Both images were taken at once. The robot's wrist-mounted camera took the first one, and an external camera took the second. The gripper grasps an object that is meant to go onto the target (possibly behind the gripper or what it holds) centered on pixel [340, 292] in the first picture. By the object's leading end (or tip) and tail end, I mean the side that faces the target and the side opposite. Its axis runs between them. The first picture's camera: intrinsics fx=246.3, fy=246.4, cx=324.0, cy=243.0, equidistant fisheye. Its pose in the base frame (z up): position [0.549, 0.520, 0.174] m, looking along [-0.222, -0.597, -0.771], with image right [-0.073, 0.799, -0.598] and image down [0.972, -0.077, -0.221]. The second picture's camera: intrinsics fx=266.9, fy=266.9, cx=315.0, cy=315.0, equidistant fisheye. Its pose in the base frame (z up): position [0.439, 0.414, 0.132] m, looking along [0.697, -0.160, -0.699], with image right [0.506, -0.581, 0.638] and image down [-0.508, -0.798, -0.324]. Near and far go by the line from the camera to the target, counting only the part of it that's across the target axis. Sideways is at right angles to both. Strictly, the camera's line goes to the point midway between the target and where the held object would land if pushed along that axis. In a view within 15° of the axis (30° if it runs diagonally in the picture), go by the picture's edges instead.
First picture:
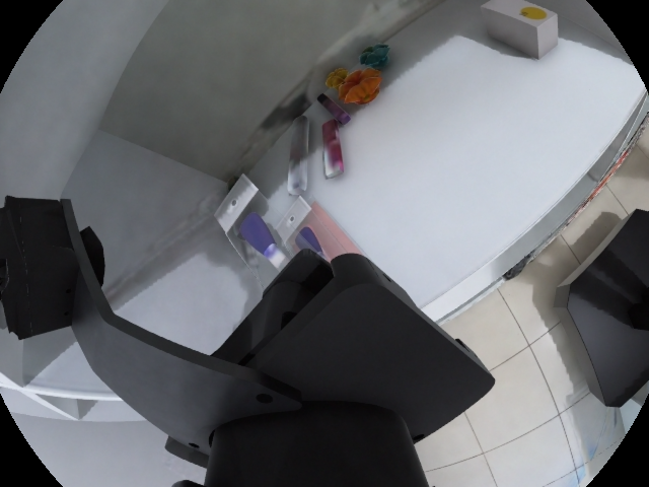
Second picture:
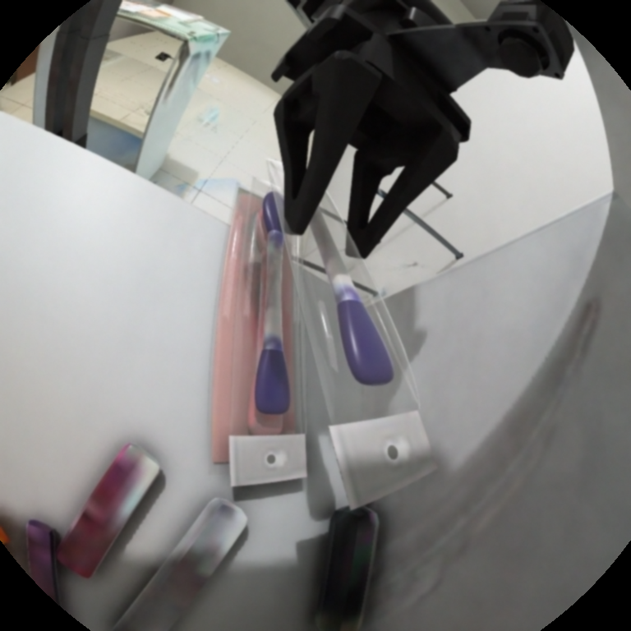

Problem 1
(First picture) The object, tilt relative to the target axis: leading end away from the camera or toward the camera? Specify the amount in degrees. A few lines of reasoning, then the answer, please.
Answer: Leading end at (299, 278)
10 mm back along its center line: (291, 278)
If it were straight, that would be at (288, 276)
The difference has a component of 2.9 px toward the camera
At about 1.14 px/mm, that's 2.9 / 1.14 = 2.5 mm
Its tail end leans asin(2.5 / 10) = 14° that way, so its leading end points away from the camera
So: Away, 14°
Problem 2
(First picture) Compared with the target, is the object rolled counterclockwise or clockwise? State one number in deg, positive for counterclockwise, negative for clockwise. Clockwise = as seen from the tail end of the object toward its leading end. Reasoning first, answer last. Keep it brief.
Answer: Across its leading end, its midline runs from (228, 195) to (403, 388)
Matched to the target, that would run from (231, 191) to (399, 391)
So it's rolled about 2° counterclockwise
So: +2
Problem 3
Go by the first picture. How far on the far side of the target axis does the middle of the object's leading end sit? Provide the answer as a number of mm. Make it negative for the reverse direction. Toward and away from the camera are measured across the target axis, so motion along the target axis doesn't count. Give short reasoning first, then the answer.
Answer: The first picture: leading end at (299, 278), target at (340, 292)
The second picture: leading end at (325, 265), target at (278, 278)
Let g be the gap along the axis, d the offset away from the first picture's camera, and s the offset downward in the first picture
s ≈ -5.4 mm
In the first picture it looks 27.7 mm out along the axis: 0.55 g + 0.84 d + 0.02 s = 27.7
In the second picture it looks 20.5 mm out along the axis: 0.68 g - 0.09 d + 0.72 s = 20.5
Solving: g = 37.0 mm, d = 8.9 mm
So: +8.9
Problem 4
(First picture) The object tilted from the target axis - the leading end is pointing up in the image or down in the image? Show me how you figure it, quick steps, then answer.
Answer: Leading end at (299, 278)
10 mm back along its center line: (291, 278)
If it were straight, that would be at (288, 276)
The difference has a component of 1.6 px down in the image
At about 1.62 px/mm, that's 1.6 / 1.62 = 1.0 mm
Its tail end leans asin(1.0 / 10) = 6° that way, so its leading end points up in the image
So: Up
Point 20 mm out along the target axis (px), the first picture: (324, 290)
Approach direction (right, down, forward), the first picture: [0.60, 0.22, 0.77]
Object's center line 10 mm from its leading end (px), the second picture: (337, 250)
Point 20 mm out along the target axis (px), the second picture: (299, 262)
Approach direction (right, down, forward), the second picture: [-0.64, 0.32, 0.70]
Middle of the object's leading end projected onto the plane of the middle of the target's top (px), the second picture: (281, 295)
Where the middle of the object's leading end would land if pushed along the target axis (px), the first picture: (331, 284)
